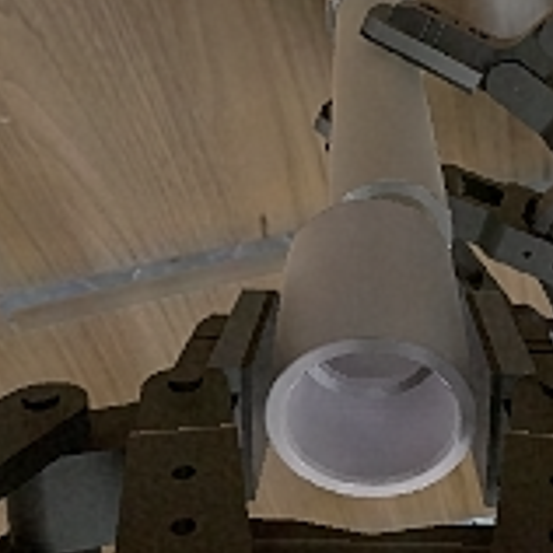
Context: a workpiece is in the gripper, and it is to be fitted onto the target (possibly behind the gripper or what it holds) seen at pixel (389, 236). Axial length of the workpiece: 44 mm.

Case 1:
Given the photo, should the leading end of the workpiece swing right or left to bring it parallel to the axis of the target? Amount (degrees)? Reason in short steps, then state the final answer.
Leading end at (368, 270)
30 mm back along its center line: (369, 366)
If it were straight, that would be at (372, 370)
The difference has a component of 1.8 px left
At about 5.8 px/mm, that's 1.8 / 5.8 = 0.3 mm
Its back end leans asin(0.3 / 30) = 1° that way, so its leading end points right
=> Left, 1°
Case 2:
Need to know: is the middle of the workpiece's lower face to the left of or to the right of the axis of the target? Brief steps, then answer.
Leading end at (368, 270), target at (389, 236)
Gap along the axis ≈ 10.2 mm
Pushed straight on, it lands at (368, 243)
Its miss has a component of 21.4 px left
Scale that way ≈ 4.7 px/mm
Offset = 21.4 / 4.7 = 4.6 mm
=> Left
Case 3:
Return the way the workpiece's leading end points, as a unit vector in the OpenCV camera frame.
[0.05, -0.49, 0.87]
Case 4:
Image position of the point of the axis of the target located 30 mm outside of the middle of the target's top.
(395, 325)
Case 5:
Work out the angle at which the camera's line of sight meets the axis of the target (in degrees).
33°
